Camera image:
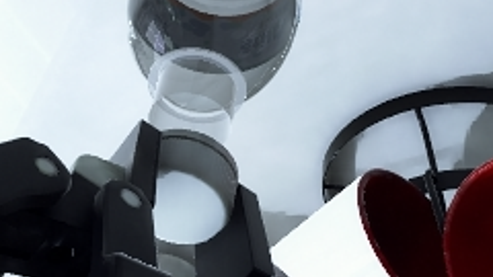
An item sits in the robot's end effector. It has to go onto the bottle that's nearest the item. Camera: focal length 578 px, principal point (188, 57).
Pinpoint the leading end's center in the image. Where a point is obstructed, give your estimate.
(185, 170)
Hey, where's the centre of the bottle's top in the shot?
(196, 89)
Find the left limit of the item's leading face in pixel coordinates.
(134, 157)
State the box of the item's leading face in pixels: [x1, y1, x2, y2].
[134, 128, 238, 207]
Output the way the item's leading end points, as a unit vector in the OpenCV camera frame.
[0.19, -0.52, 0.83]
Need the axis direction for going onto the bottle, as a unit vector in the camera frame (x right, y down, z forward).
[0.15, -0.64, 0.76]
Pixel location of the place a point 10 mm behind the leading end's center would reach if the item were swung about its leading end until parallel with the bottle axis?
(180, 198)
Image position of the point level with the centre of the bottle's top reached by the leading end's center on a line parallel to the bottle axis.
(199, 99)
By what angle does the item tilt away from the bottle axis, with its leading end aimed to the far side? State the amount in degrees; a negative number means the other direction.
7
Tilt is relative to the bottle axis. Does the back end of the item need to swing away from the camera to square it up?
Yes
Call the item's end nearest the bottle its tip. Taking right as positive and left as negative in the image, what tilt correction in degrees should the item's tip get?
-4°
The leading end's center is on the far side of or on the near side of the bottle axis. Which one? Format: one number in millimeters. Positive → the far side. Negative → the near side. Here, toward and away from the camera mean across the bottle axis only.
4.1
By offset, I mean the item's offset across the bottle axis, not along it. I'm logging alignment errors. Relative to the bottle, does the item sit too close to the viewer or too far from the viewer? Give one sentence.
It sits too far from the viewer.
